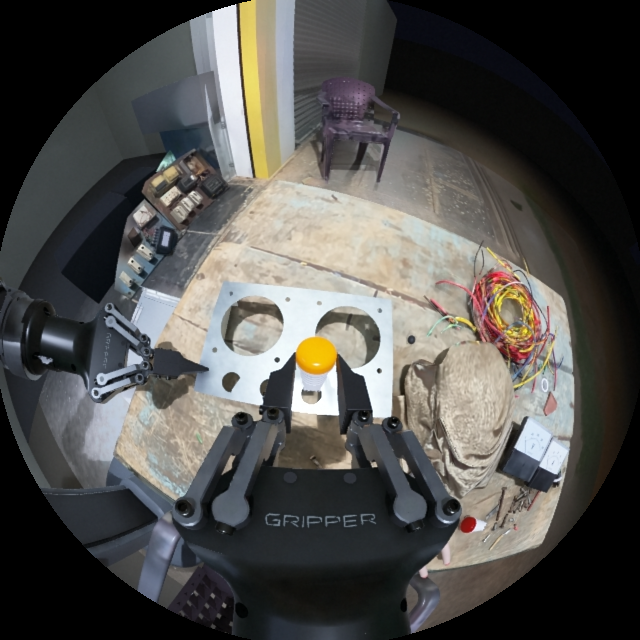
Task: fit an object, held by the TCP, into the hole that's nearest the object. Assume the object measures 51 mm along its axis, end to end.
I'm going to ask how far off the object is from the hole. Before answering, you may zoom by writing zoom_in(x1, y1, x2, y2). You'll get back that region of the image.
zoom_in(270, 340, 370, 440)
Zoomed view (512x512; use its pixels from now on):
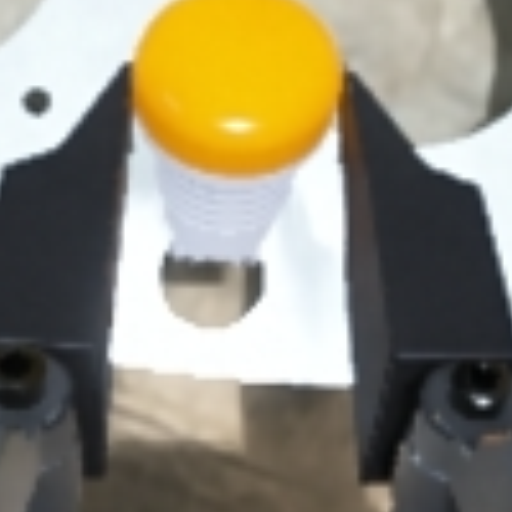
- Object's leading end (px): (216, 236)
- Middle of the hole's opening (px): (211, 278)
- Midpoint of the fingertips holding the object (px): (235, 71)
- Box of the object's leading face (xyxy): [172, 203, 259, 269]
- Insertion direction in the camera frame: [-0.06, 0.40, 0.91]
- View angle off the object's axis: 28 degrees
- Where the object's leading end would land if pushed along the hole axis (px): (212, 258)

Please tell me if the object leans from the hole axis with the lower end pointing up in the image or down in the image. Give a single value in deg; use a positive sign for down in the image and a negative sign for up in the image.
21

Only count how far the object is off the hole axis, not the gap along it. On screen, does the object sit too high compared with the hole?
Yes

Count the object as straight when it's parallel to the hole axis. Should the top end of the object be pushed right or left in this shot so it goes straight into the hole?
Left.
